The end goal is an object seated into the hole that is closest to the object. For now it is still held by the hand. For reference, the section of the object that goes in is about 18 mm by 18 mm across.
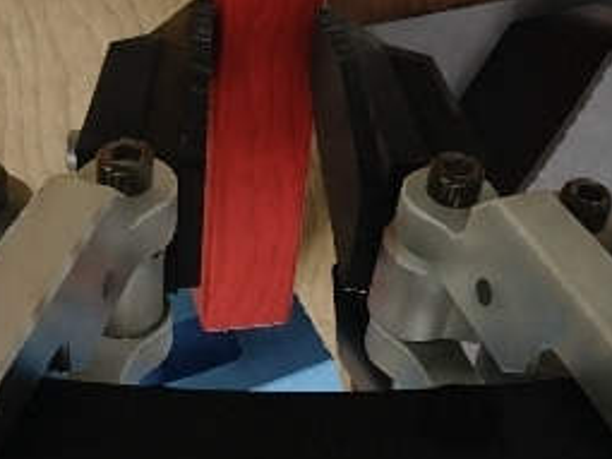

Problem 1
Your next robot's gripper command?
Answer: Swing the object's rear end 18° to the left and 8° away from the viewer, pivoting on its leading end. Move the object 12.8 mm to the left and 5.5 mm away from the viewer. Then guide it straight in.
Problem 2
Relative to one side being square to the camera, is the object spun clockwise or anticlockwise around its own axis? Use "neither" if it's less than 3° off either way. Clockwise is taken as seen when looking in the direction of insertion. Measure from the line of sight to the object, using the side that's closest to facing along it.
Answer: anticlockwise
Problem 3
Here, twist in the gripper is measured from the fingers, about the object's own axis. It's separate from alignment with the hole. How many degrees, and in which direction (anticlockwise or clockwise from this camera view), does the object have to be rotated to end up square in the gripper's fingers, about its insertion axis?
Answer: 12°, clockwise
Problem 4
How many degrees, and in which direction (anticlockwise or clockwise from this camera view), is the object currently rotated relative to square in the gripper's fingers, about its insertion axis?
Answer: 12°, anticlockwise
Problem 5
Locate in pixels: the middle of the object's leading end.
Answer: (237, 305)
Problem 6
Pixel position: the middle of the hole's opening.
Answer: (188, 346)
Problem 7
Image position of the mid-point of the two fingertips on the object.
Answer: (258, 15)
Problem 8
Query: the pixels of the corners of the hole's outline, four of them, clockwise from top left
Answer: (138, 335), (225, 305), (245, 357), (147, 389)
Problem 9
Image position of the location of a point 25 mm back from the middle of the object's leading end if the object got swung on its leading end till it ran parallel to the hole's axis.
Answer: (203, 204)
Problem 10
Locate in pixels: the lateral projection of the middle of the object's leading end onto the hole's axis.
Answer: (175, 312)
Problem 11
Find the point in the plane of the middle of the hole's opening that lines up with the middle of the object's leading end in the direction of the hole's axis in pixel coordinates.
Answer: (249, 339)
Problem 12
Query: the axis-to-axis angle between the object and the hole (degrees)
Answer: 20
